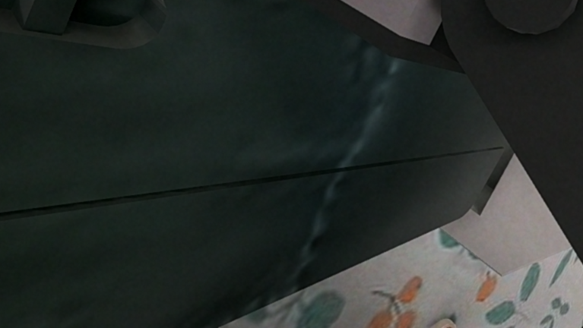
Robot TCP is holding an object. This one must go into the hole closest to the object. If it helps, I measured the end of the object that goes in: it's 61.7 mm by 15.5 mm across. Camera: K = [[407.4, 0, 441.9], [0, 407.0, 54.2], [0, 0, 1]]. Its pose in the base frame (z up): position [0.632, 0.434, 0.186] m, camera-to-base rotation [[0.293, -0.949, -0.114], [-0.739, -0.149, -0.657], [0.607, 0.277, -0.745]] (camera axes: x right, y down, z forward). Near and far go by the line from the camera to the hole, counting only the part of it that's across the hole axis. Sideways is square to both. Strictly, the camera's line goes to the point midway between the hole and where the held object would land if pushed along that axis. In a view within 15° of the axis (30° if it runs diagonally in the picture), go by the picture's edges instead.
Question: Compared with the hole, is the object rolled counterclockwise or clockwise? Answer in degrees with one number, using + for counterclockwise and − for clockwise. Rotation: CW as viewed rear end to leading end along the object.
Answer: 0
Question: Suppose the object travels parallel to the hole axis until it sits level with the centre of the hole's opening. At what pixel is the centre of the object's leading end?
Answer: [492, 134]
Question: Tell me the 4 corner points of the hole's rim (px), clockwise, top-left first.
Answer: [513, 49], [558, 72], [480, 215], [441, 187]
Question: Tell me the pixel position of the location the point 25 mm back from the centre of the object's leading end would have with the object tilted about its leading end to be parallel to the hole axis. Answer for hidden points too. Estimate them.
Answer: [467, 148]
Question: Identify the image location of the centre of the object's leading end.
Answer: [490, 135]
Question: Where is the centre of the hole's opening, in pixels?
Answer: [496, 133]
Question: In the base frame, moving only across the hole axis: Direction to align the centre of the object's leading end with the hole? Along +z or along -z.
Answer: +z
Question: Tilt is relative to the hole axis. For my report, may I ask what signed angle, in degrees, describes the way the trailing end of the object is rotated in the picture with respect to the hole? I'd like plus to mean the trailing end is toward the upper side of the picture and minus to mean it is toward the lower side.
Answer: +9°
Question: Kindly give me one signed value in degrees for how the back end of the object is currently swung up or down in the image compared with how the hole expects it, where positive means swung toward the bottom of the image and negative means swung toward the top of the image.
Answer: -9°
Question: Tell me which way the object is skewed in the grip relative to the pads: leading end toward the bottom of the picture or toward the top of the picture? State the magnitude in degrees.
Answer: 0 degrees
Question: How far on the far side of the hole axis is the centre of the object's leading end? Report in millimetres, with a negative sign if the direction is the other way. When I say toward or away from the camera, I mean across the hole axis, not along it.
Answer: 1
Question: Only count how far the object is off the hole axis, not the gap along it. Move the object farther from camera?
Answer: No
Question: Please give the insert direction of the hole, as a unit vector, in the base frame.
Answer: [0.00, -0.90, -0.43]
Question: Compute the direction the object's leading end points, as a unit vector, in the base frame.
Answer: [-0.10, -0.94, -0.31]
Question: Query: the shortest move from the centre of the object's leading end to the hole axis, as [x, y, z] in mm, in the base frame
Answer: [0.8, -0.6, 1.2]
